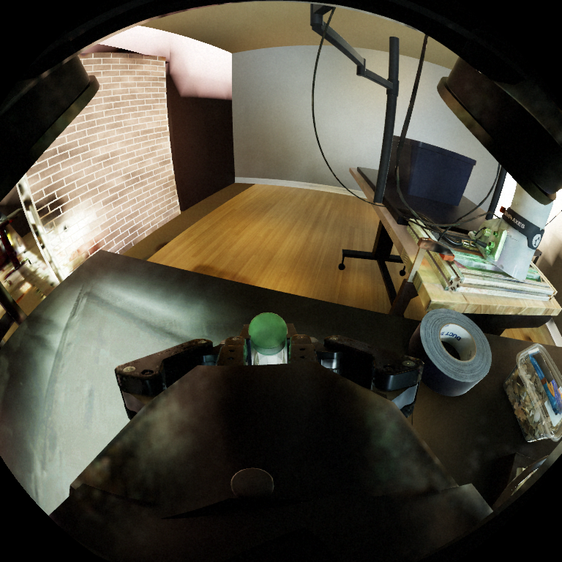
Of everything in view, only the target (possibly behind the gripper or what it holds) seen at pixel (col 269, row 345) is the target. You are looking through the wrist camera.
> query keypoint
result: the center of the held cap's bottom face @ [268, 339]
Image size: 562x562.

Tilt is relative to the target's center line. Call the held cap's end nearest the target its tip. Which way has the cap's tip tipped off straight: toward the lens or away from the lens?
Away from the lens, by 20°.
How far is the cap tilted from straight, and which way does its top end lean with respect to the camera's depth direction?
20 degrees, top end toward the camera
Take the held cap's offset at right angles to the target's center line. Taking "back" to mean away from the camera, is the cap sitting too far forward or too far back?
too far back
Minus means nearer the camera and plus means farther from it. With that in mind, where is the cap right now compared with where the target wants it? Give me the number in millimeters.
+1.6 mm
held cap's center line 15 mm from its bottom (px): [268, 333]
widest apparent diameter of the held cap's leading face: 34 px
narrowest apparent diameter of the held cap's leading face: 32 px
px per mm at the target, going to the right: 1.4
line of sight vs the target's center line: 34°
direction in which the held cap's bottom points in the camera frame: [-0.02, 0.51, 0.86]
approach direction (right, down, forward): [-0.01, 0.77, 0.64]
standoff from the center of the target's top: 5.5 mm
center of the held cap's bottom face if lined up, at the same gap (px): [269, 341]
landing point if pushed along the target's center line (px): [269, 343]
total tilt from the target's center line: 20°
